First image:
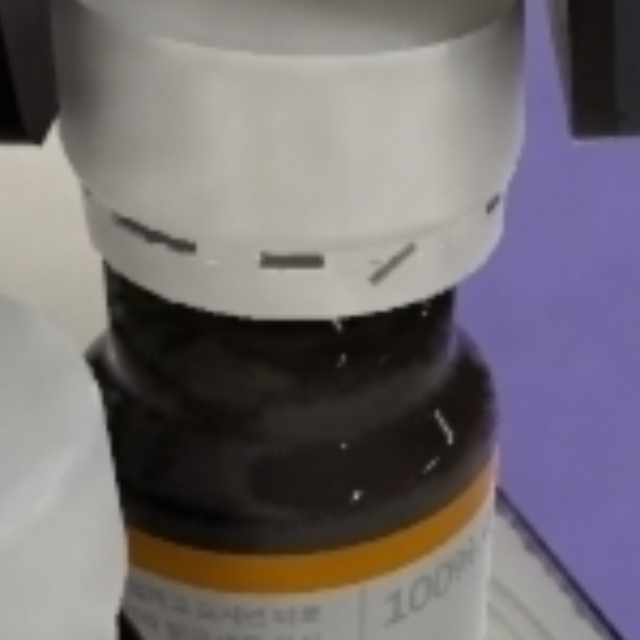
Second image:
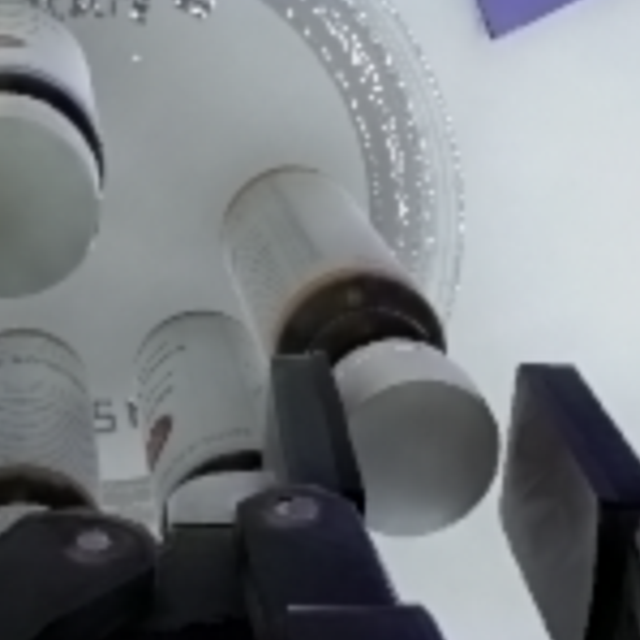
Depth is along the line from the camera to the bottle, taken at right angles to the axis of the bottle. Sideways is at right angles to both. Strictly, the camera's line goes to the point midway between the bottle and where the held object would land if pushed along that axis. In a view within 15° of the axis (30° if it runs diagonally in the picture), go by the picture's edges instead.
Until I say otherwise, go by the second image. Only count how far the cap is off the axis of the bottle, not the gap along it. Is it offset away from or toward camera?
Away
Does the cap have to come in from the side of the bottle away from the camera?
Yes
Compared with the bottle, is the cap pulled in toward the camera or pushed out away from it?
Pushed out
